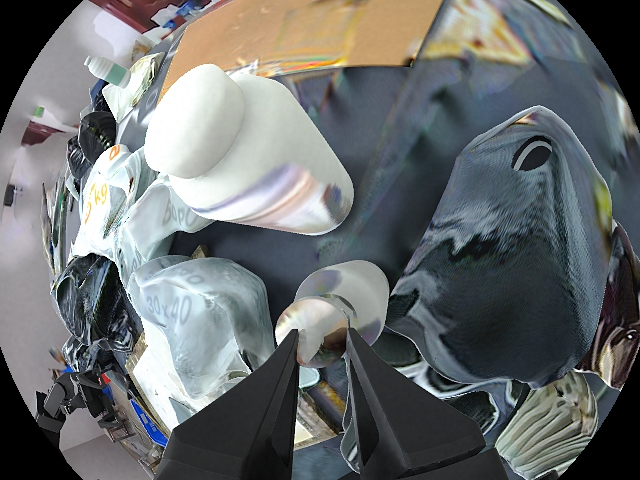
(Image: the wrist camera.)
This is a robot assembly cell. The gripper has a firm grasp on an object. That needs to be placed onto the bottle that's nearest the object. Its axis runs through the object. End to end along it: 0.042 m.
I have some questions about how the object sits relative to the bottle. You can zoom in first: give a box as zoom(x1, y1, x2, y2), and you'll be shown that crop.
zoom(250, 230, 410, 390)
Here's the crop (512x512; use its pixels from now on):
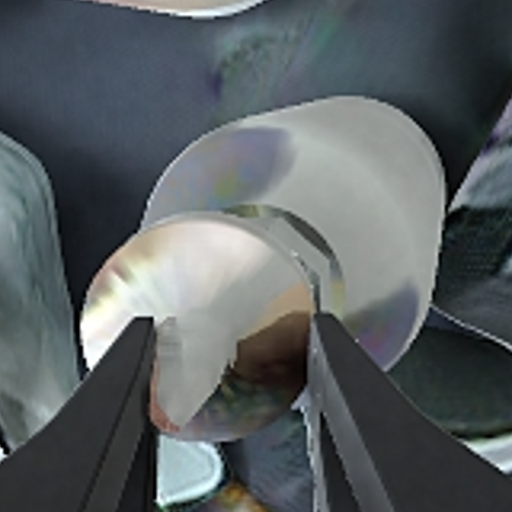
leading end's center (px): [206, 314]
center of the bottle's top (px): [239, 308]
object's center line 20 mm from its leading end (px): [191, 355]
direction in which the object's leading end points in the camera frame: [0.09, 0.07, 0.99]
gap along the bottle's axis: 6.9 mm
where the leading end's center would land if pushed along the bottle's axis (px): [219, 302]
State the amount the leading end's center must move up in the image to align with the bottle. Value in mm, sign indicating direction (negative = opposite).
-0.7
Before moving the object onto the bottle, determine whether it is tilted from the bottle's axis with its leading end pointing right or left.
left
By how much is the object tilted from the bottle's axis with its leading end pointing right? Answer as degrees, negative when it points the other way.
-13
